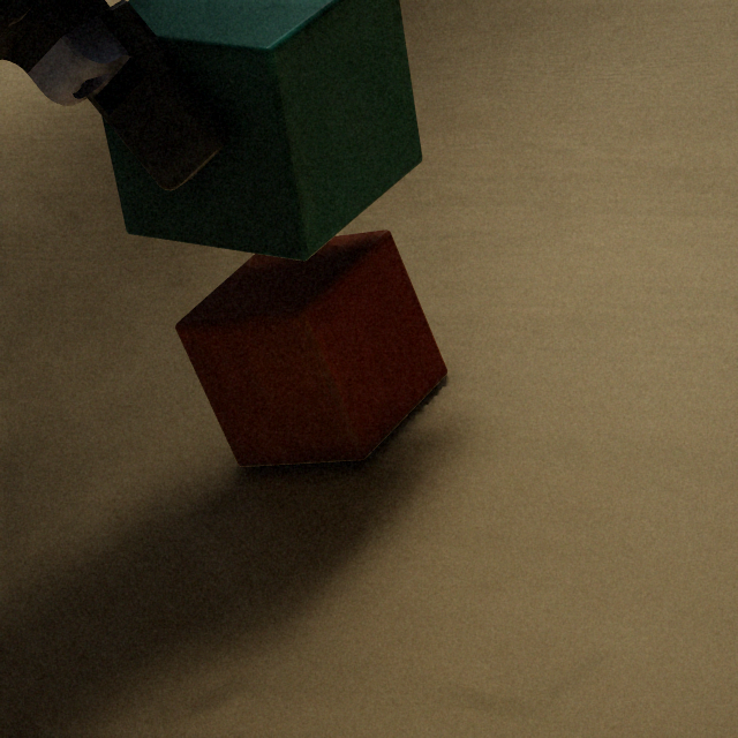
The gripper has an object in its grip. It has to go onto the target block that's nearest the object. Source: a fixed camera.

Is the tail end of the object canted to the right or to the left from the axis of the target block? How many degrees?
right, 12°
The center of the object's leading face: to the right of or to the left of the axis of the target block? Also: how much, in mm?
right, 6 mm
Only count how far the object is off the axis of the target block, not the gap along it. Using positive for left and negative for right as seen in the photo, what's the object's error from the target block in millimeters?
-6 mm
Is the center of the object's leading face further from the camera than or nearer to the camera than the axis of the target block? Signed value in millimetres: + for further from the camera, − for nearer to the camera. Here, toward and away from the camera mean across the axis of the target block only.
-4
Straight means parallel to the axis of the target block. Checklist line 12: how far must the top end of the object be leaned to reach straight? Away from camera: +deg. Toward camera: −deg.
9°
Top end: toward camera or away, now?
toward
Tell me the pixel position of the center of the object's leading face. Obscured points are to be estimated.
(276, 198)
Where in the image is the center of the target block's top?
(281, 276)
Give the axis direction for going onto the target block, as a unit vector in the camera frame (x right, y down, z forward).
[0.37, 0.85, 0.37]
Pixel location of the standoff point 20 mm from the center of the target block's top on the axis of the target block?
(247, 199)
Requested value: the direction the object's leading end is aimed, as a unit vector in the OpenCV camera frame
[0.15, 0.86, 0.49]
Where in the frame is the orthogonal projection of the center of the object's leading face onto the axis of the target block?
(249, 204)
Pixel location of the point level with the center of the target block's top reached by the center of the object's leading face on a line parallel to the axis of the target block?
(307, 270)
